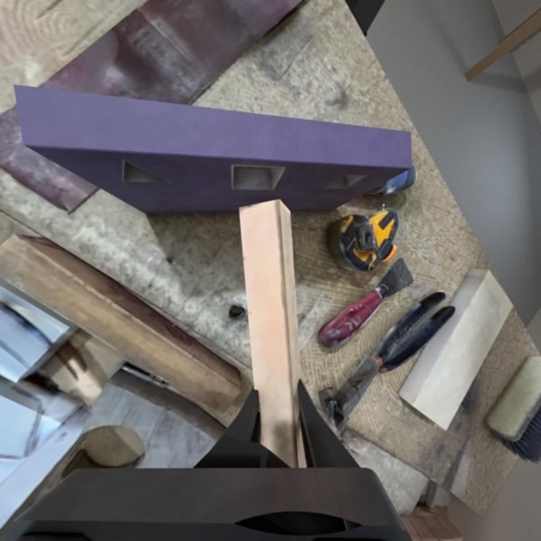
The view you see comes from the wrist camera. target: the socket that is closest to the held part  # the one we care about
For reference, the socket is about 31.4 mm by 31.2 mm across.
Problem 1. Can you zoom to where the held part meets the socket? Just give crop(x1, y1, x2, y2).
crop(120, 70, 410, 360)
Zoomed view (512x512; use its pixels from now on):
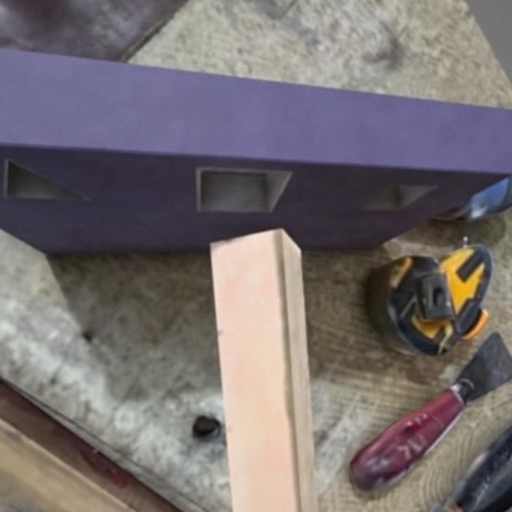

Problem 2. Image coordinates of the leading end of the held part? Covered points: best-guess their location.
(258, 246)

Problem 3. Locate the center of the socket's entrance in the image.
(239, 193)

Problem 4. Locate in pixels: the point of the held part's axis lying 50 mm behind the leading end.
(268, 379)

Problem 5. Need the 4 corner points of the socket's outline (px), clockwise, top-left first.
(200, 169), (288, 173), (268, 211), (200, 210)

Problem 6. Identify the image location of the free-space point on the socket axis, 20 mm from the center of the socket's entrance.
(244, 244)

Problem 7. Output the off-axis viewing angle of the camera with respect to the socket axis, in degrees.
64 degrees

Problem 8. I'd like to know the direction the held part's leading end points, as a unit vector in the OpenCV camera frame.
[-0.08, -1.00, -0.06]

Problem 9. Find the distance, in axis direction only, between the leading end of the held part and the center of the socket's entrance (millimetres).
25 mm

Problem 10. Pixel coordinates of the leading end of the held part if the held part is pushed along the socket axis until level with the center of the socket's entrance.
(253, 179)

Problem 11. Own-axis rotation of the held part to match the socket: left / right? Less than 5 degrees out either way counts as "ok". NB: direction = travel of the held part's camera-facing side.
Right

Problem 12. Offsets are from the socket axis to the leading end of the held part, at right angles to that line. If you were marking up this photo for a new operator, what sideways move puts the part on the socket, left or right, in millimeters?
Left, 6 mm

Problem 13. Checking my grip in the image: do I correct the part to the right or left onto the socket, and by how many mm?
Left, 6 mm

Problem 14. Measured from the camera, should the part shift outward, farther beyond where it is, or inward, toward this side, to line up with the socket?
Outward

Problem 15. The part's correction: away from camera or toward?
Away from the camera.

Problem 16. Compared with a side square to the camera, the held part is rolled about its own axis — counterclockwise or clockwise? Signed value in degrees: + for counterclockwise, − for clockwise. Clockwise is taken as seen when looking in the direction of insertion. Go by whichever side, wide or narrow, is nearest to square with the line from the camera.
20
